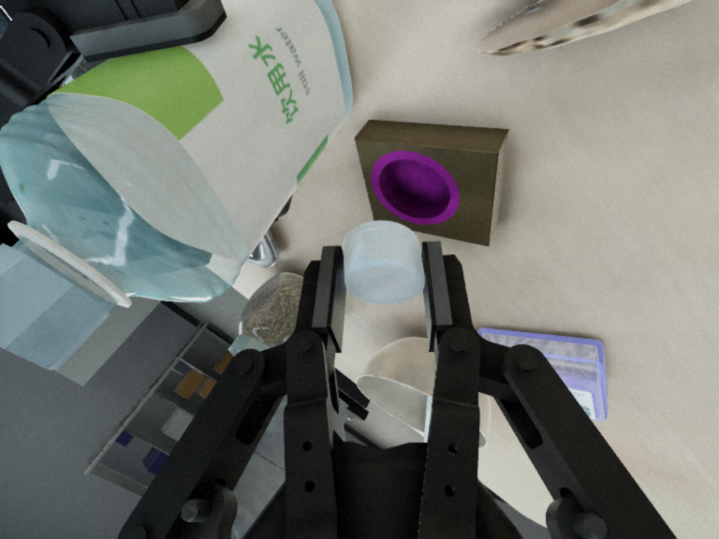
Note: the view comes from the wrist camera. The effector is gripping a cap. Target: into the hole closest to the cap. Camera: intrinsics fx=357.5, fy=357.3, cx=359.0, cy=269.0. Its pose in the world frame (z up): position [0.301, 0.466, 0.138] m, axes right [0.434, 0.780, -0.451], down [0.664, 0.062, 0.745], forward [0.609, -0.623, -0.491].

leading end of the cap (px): (380,246)
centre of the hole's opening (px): (413,190)
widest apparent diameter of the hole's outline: 75 px
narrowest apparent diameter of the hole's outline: 54 px
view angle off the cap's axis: 50.4°
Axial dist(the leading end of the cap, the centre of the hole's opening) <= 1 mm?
no
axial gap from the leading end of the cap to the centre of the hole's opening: 37.0 mm
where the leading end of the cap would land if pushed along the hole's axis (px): (413,190)
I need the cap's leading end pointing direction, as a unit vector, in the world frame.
[-0.16, -0.39, -0.91]
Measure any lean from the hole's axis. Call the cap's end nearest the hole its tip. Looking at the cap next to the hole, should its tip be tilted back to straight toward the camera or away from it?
Its tip should be tilted back toward the camera.
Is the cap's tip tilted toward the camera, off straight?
No.
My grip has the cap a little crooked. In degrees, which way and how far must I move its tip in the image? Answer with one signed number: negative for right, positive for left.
-22.9°
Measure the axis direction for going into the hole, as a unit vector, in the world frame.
[0.00, 0.00, -1.00]
